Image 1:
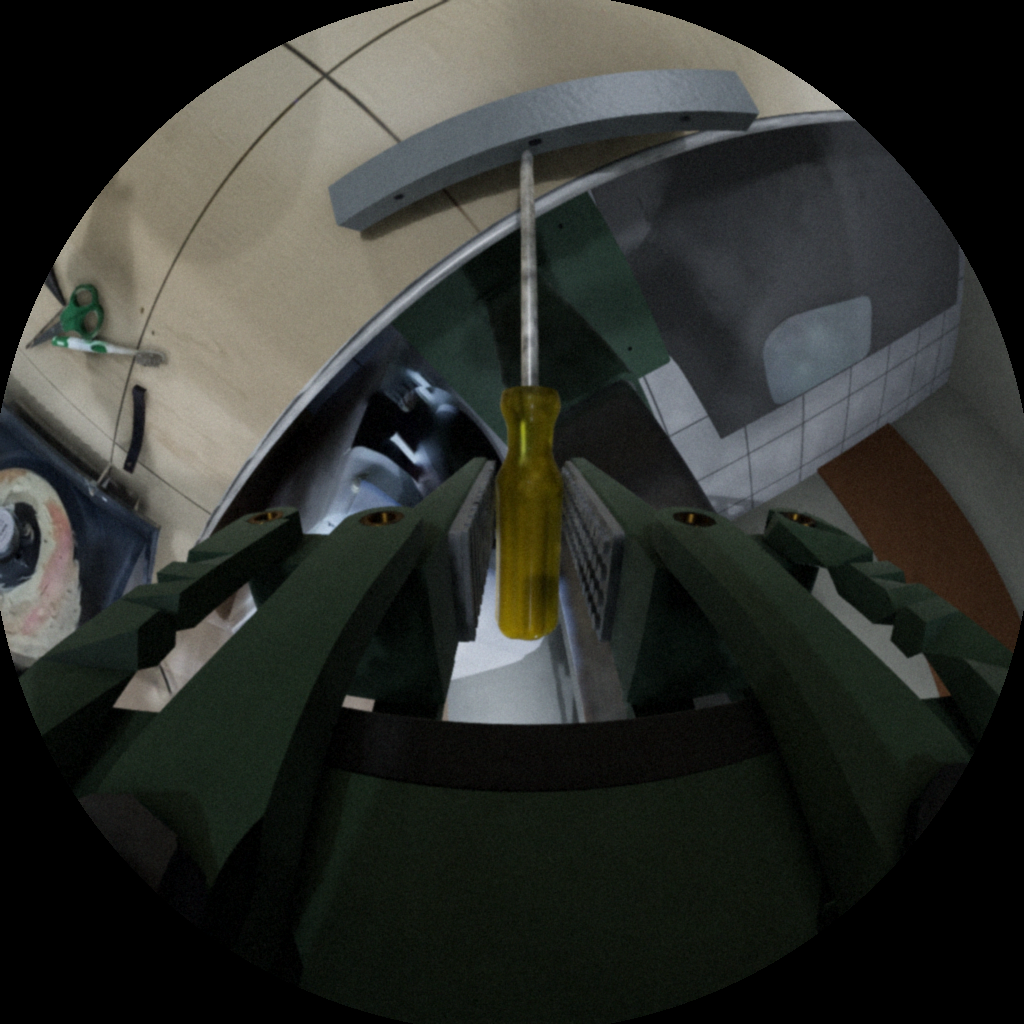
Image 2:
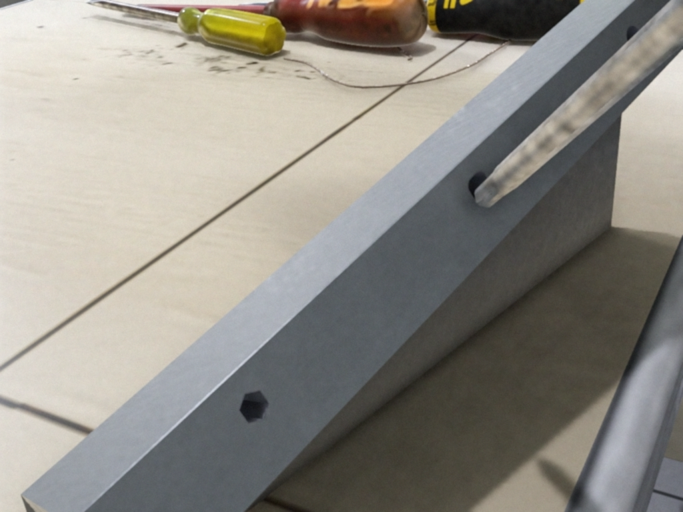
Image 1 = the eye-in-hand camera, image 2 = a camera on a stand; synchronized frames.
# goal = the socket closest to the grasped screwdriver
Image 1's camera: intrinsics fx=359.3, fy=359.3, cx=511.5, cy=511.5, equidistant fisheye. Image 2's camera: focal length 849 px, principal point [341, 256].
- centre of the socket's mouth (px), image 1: [535, 142]
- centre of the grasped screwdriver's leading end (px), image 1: [527, 150]
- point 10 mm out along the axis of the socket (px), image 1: [541, 157]
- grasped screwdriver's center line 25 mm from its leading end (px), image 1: [528, 181]
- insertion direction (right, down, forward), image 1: [-0.27, -0.88, -0.39]
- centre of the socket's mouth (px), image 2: [479, 187]
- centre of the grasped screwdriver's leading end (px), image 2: [478, 202]
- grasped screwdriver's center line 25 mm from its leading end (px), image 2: [527, 158]
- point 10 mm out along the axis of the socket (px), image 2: [513, 180]
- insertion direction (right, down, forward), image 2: [-0.57, 0.07, 0.82]
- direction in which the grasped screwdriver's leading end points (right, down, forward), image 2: [-0.21, 0.27, 0.94]
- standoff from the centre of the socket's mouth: 2.7 mm
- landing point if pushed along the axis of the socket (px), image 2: [469, 204]
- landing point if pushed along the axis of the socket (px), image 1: [525, 146]

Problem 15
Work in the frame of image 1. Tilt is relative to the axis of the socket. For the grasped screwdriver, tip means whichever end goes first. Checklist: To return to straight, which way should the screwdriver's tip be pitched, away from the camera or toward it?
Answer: The tip should be pitched 22.4° toward the camera.

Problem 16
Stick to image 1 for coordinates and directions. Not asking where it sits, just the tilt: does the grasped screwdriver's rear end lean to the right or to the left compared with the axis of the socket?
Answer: left

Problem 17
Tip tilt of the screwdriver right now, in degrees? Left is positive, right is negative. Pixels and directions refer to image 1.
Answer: -10.3°

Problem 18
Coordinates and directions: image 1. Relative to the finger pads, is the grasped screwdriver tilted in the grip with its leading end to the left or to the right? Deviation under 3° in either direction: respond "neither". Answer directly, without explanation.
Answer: neither

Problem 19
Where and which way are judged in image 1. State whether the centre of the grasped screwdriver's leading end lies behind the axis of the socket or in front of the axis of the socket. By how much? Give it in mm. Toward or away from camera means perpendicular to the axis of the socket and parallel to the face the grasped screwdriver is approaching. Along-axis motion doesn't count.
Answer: behind, 1.4 mm

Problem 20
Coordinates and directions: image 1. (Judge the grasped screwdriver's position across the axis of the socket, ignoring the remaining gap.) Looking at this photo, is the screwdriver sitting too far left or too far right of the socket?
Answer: It's sitting too far left.

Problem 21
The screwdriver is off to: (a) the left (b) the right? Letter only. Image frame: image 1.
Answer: a
